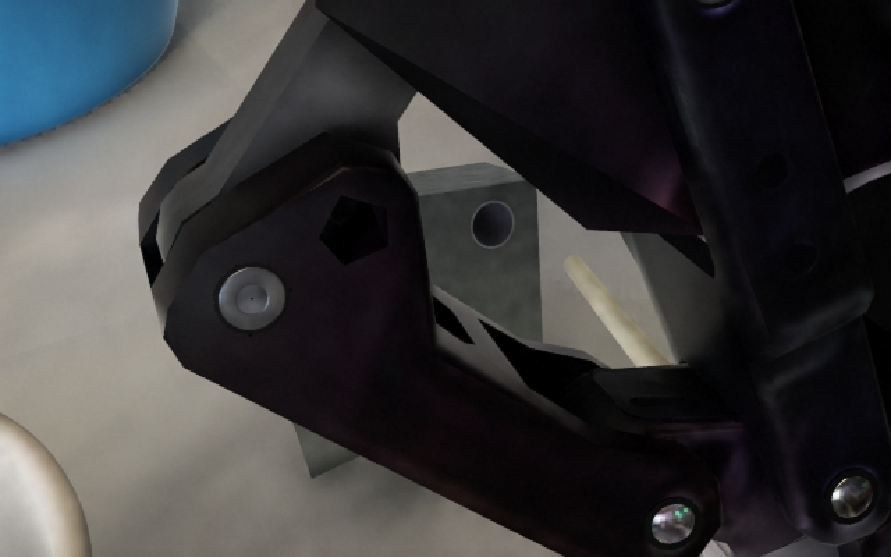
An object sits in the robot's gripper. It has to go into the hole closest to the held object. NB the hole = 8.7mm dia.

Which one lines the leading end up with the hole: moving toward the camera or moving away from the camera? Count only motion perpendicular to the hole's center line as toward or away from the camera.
Toward

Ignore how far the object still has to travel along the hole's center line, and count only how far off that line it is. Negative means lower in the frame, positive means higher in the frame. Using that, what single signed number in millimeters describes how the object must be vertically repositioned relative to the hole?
+1.2 mm

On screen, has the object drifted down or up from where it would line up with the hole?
Down

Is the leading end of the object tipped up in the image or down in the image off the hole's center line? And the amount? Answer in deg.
Up, 19 degrees

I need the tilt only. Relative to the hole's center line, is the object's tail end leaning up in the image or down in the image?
Down

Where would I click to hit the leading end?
(570, 261)

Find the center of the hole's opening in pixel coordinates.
(492, 224)

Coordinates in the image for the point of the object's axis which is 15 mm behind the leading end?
(605, 305)

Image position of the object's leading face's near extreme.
(563, 258)

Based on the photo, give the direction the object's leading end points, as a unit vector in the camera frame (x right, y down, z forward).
[-0.32, -0.50, 0.80]

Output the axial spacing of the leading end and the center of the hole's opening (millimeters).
29.2 mm

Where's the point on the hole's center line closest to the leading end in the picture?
(568, 253)

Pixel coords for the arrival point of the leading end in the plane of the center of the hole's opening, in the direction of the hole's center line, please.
(495, 232)
